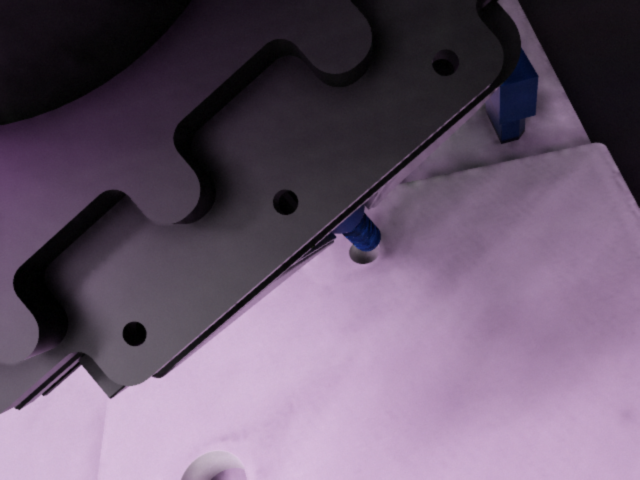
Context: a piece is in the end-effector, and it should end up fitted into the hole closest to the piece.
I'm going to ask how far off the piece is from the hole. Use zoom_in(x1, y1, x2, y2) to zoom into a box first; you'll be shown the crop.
zoom_in(310, 140, 450, 280)
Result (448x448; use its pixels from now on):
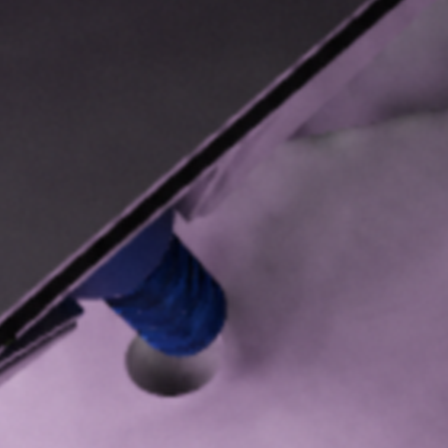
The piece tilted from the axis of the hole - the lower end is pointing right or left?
right
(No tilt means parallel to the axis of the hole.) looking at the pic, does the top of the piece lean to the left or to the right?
left
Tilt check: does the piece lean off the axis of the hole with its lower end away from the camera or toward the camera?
away
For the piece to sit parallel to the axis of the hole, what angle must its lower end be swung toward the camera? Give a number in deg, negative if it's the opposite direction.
13
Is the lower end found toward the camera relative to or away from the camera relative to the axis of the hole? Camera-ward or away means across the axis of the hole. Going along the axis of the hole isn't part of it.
toward
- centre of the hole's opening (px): (174, 354)
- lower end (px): (183, 313)
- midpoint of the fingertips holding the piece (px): (80, 213)
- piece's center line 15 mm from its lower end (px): (122, 250)
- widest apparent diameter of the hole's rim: 96 px
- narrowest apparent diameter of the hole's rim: 76 px
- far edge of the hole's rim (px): (164, 317)
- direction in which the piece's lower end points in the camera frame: [0.38, 0.33, 0.86]
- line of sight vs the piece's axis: 27°
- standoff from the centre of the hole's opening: 0.88 cm
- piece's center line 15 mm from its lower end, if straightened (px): (154, 201)
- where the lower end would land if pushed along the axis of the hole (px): (198, 371)
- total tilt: 18°
